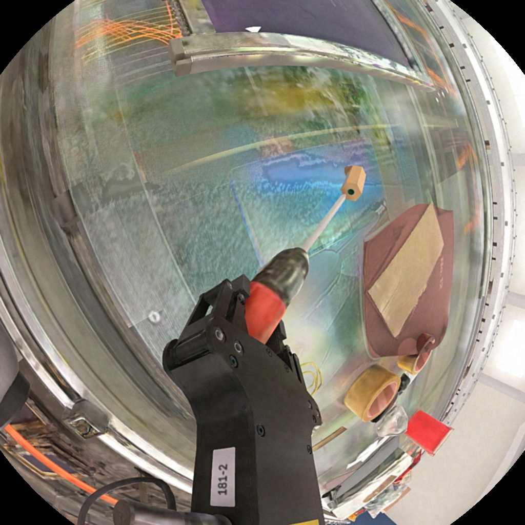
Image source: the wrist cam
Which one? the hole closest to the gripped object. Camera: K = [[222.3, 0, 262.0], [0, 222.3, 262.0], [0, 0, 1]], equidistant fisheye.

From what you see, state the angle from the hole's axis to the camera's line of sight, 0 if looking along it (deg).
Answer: 27°
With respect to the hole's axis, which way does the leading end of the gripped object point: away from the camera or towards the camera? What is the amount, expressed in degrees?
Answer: towards, 7°
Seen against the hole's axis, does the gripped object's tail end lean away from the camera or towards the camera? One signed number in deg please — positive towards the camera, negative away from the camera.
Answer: -7
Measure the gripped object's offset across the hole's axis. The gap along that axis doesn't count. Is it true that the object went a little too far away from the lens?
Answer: Yes
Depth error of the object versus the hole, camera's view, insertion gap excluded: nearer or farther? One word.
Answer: farther
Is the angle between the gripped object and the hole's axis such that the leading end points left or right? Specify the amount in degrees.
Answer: right, 9°
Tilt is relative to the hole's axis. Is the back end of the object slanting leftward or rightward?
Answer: It slants leftward.
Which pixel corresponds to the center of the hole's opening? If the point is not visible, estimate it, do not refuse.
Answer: (350, 191)
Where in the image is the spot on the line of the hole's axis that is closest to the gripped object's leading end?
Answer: (350, 192)
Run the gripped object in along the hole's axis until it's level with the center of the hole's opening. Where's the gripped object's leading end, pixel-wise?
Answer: (345, 193)
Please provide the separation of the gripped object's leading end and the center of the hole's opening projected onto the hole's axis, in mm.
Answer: 2.4 mm
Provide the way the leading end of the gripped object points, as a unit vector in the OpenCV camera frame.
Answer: [0.59, -0.68, 0.45]
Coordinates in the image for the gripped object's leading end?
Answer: (345, 194)
